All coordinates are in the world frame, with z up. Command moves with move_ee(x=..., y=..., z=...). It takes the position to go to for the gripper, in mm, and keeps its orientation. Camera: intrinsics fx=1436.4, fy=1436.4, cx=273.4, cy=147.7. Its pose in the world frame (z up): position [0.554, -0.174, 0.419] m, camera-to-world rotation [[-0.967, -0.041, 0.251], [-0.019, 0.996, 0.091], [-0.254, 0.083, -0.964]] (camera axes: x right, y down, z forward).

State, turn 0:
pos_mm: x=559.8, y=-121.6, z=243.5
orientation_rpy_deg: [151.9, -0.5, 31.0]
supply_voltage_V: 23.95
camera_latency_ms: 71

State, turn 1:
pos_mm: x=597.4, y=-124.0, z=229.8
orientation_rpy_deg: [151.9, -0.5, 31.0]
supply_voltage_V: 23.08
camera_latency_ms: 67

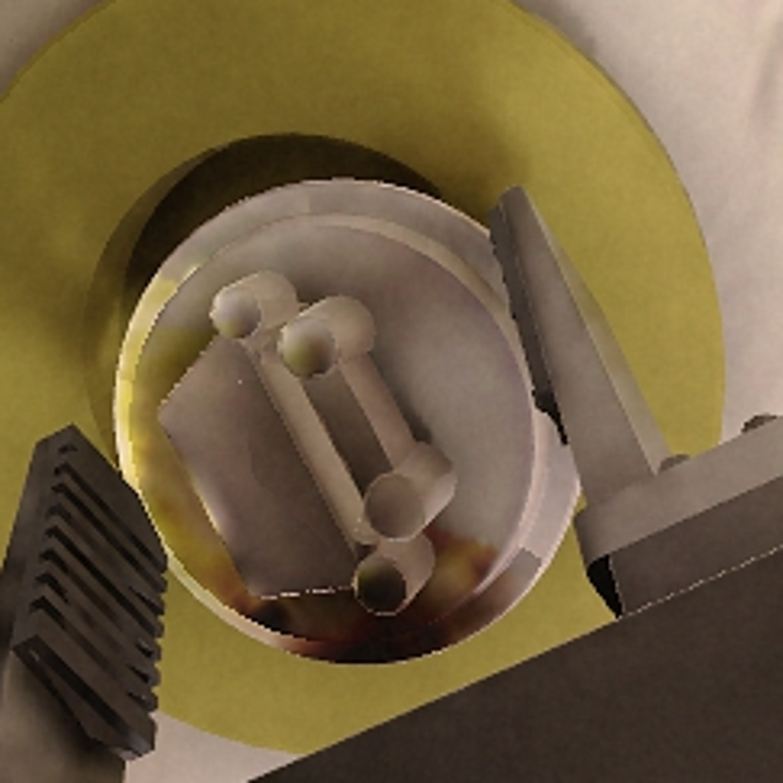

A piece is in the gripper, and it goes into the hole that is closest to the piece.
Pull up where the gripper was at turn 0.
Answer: x=559.8, y=-121.6, z=243.5
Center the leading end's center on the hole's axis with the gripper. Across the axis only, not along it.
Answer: move_ee(x=609.7, y=-126.6, z=229.8)
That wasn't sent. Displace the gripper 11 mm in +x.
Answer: move_ee(x=608.4, y=-124.0, z=229.8)
